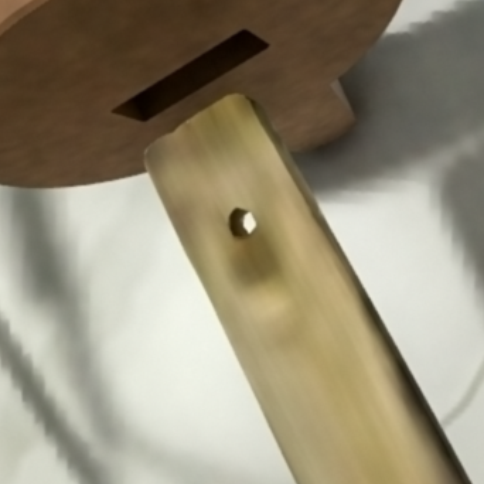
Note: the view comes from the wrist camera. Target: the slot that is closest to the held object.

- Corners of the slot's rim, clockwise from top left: (108, 111), (244, 28), (271, 45), (144, 122)
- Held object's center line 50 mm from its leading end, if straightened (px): (323, 392)
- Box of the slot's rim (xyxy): [108, 28, 271, 122]

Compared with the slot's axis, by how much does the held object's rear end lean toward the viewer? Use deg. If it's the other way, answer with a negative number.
-2
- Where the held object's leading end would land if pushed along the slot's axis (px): (180, 83)
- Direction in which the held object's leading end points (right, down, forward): [-0.42, -0.91, -0.02]
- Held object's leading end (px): (196, 119)
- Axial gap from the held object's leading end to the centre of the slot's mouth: 6.5 mm
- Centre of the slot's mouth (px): (191, 78)
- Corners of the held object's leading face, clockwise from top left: (139, 145), (238, 86), (254, 93), (158, 149)
